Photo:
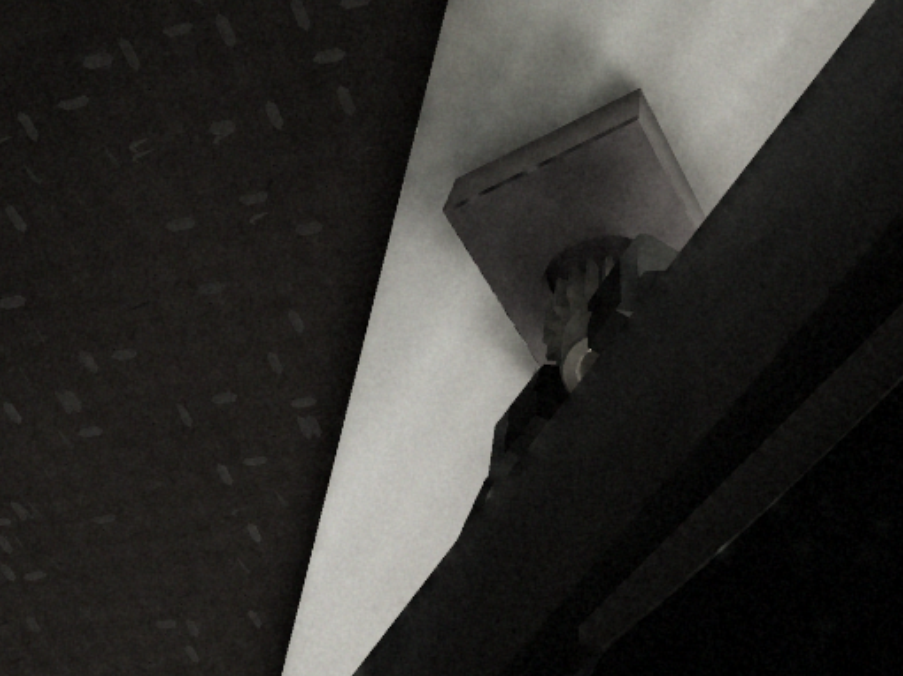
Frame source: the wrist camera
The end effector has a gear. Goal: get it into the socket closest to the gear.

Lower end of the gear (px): (609, 312)
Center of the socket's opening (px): (607, 297)
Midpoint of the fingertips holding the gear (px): (606, 345)
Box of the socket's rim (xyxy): [540, 234, 675, 355]
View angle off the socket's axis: 27°
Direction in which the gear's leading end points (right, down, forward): [0.02, -0.51, 0.86]
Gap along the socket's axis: 1 mm
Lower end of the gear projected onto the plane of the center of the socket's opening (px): (609, 310)
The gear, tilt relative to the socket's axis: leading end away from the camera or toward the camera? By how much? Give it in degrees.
Toward, 1°
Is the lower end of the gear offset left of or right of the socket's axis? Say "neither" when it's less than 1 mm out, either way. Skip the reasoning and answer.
neither
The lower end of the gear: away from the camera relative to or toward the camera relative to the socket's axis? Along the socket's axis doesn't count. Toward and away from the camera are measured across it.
Away
